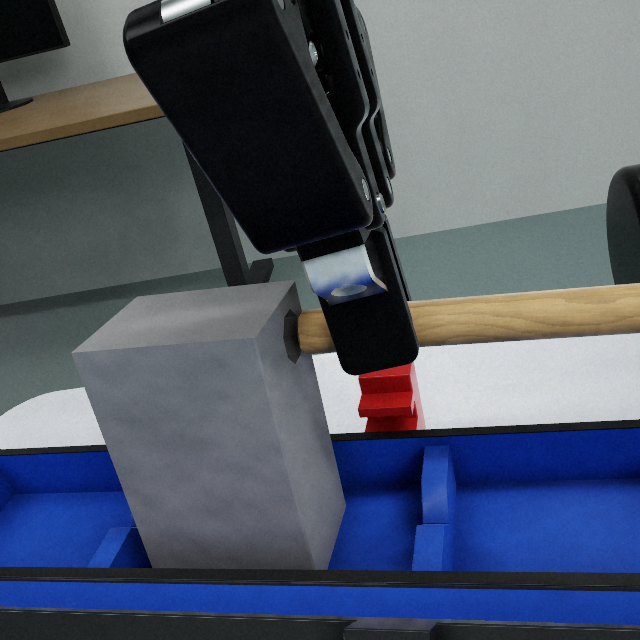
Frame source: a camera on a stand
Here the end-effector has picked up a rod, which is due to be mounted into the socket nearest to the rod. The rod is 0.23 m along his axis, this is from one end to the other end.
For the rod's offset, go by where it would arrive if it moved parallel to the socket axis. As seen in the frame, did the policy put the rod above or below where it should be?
Above
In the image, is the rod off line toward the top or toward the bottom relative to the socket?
Toward the top
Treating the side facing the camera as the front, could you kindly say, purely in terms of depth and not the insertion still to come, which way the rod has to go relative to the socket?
Toward the front
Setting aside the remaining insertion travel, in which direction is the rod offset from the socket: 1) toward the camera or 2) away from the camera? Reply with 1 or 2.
2
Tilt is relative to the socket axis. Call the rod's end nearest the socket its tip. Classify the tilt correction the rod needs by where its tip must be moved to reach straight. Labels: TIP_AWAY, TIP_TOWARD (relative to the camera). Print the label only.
TIP_AWAY
